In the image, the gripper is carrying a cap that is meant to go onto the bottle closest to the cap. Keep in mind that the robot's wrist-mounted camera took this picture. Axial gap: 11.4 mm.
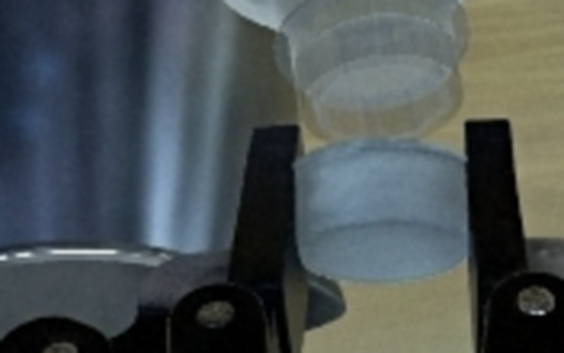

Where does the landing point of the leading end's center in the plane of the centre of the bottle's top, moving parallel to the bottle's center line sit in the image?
(372, 115)
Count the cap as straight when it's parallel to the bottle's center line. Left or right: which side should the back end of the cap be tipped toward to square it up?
Right
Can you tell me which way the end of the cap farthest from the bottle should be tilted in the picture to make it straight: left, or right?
Right
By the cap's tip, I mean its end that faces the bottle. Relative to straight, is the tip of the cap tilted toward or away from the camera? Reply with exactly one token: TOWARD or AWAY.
TOWARD
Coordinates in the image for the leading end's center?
(381, 179)
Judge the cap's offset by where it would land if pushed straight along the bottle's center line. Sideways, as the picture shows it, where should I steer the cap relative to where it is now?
Further right
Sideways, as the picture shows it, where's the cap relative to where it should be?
Too far left
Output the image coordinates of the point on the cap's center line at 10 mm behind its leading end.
(383, 241)
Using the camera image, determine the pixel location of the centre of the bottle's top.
(382, 105)
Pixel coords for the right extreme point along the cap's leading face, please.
(478, 174)
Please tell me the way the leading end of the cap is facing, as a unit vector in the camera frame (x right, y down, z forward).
[-0.05, -0.92, 0.38]
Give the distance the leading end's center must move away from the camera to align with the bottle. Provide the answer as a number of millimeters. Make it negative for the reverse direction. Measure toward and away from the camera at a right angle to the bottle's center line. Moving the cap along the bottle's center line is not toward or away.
-2
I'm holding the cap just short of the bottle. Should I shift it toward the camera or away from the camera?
I should shift it toward the camera.
